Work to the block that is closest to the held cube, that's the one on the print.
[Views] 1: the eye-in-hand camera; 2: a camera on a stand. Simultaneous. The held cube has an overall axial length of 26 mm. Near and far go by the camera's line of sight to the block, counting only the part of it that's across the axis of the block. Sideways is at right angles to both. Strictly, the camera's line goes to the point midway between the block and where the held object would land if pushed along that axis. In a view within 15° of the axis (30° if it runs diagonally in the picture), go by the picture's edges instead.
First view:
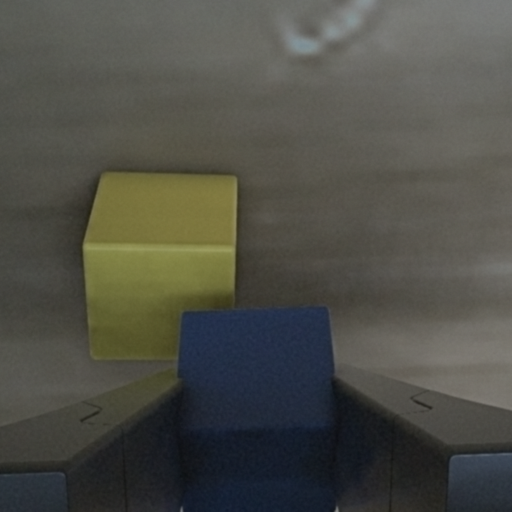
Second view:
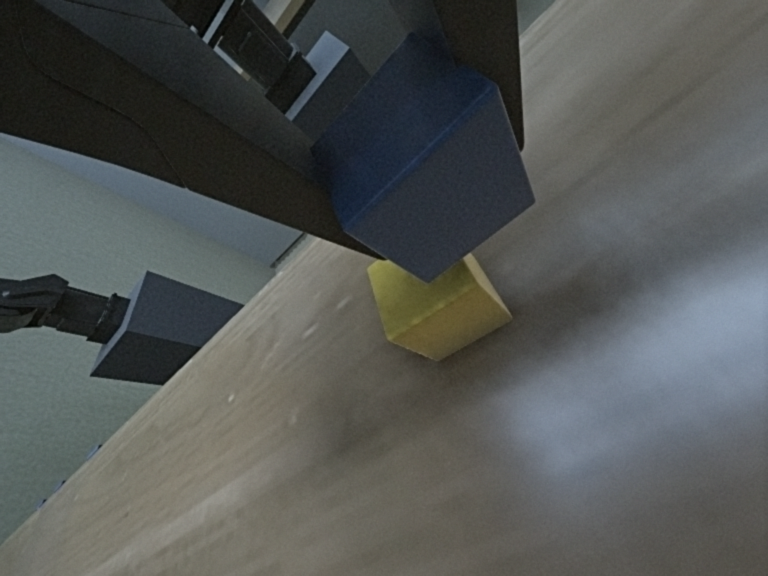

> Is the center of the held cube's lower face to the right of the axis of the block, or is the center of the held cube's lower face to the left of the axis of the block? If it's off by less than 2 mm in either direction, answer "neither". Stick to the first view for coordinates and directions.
right

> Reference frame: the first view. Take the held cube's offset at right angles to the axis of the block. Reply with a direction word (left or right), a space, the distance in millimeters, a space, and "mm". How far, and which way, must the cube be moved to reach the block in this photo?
left 18 mm

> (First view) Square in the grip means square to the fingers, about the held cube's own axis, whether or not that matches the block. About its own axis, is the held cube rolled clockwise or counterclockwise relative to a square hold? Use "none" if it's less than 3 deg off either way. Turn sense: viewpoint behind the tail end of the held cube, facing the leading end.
none

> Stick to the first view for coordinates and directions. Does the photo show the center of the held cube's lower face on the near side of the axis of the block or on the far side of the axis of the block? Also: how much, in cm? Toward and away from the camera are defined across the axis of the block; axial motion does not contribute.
0.1 cm to the far side

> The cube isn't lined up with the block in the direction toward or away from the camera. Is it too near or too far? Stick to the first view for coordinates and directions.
Too far

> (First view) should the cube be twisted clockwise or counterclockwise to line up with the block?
clockwise

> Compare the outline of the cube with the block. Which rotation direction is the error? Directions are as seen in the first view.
Counterclockwise

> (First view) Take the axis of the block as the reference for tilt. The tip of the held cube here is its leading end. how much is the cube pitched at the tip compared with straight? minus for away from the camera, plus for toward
+6.9°

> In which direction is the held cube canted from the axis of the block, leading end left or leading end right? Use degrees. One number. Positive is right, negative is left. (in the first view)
-0.7

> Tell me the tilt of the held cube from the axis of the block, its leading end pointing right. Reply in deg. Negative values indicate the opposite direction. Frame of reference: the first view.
-0.7
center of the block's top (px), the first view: x=160, y=306
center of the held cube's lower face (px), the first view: x=257, y=354
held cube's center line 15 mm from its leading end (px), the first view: x=258, y=420
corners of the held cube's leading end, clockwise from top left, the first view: x=180, y=309, x=329, y=303, x=326, y=394, x=190, y=400
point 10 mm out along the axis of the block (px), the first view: x=156, y=341
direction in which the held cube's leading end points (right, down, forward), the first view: [-0.10, -0.62, 0.78]
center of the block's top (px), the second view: x=411, y=274
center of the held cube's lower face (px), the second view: x=449, y=210
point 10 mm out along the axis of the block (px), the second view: x=389, y=257
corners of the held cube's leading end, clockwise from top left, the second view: x=385, y=215, x=469, y=139, x=539, y=202, x=427, y=286
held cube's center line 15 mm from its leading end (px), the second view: x=414, y=168
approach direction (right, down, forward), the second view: [0.62, 0.38, 0.69]
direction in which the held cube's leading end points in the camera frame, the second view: [0.58, 0.29, 0.76]
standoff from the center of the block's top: 1.2 cm
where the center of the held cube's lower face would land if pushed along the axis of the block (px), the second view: x=471, y=236
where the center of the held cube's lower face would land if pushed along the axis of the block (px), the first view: x=256, y=313

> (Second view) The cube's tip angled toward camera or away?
away

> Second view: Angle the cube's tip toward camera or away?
toward
